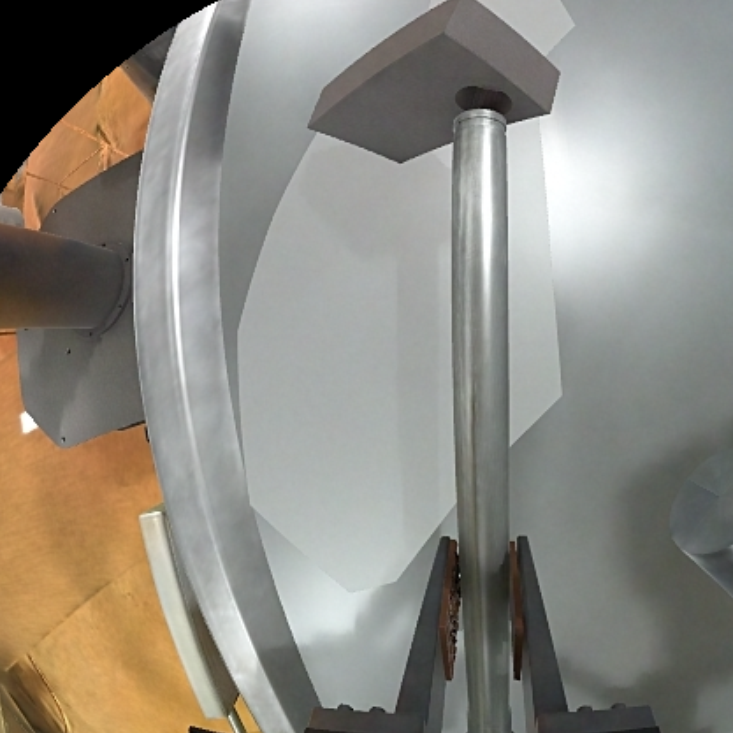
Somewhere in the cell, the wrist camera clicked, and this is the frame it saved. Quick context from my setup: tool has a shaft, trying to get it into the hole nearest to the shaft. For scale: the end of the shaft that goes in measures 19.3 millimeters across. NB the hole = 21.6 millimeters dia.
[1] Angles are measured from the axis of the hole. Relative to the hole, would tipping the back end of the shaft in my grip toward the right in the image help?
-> No
